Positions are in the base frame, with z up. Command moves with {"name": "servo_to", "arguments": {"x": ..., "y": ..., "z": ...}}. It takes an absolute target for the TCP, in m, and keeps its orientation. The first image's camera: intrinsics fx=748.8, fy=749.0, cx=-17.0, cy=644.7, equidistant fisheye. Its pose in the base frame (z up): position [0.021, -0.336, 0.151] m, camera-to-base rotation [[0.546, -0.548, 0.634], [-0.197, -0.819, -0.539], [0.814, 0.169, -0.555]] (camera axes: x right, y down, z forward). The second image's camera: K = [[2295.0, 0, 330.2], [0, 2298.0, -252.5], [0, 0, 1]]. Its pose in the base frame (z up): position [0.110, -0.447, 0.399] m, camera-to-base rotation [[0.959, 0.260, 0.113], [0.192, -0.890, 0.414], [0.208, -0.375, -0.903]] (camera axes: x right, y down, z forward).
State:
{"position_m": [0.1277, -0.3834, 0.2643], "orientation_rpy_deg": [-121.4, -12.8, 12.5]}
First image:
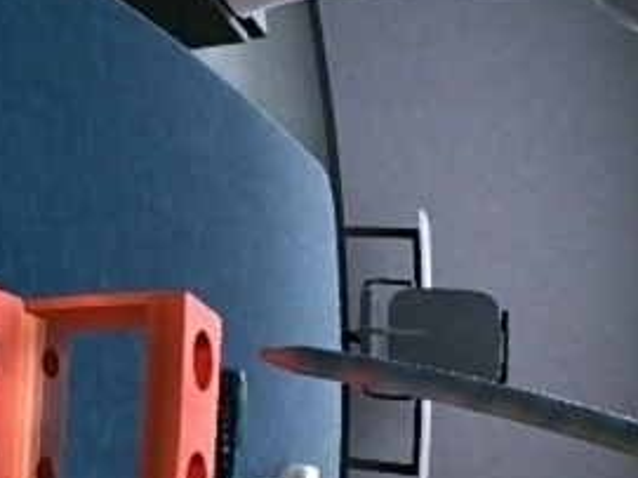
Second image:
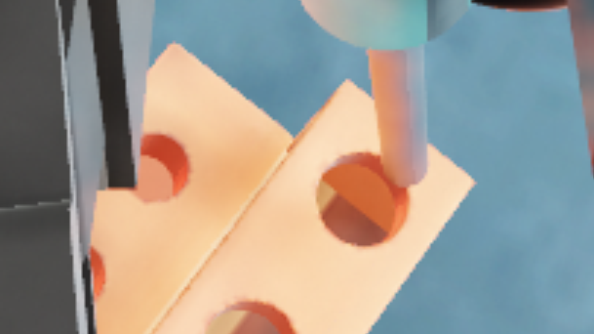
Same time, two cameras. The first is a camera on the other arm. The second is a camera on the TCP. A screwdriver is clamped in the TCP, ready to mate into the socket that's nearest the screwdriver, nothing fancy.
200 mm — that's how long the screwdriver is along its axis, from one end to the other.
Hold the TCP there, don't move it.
{"name": "servo_to", "arguments": {"x": 0.1277, "y": -0.3834, "z": 0.2643}}

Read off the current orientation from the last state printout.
[-121.4, -12.8, 12.5]
